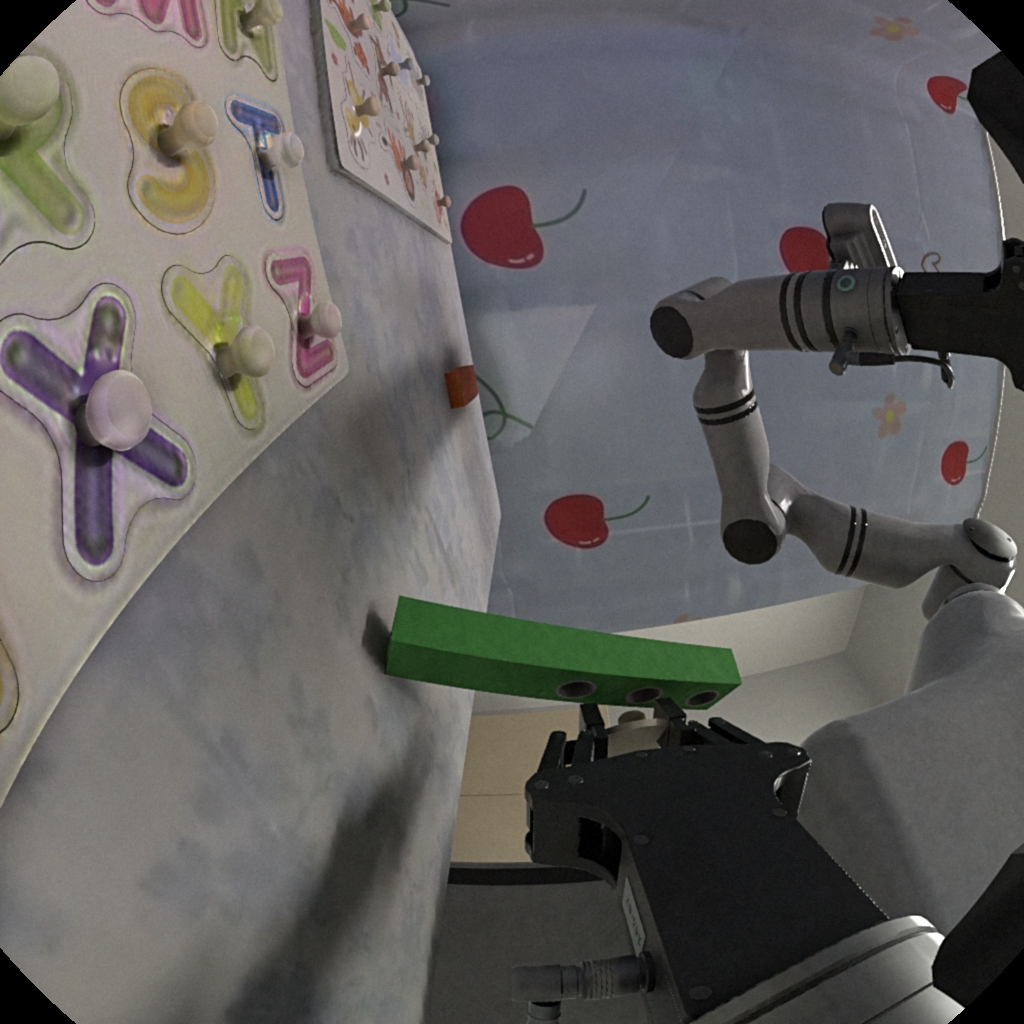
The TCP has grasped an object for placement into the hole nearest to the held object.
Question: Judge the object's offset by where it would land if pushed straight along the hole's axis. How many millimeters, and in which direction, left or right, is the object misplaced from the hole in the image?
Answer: 7.1 mm, left

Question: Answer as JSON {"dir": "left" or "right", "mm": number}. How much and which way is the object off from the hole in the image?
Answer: {"dir": "left", "mm": 7.1}

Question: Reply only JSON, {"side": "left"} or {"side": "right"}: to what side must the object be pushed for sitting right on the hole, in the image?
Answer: {"side": "right"}
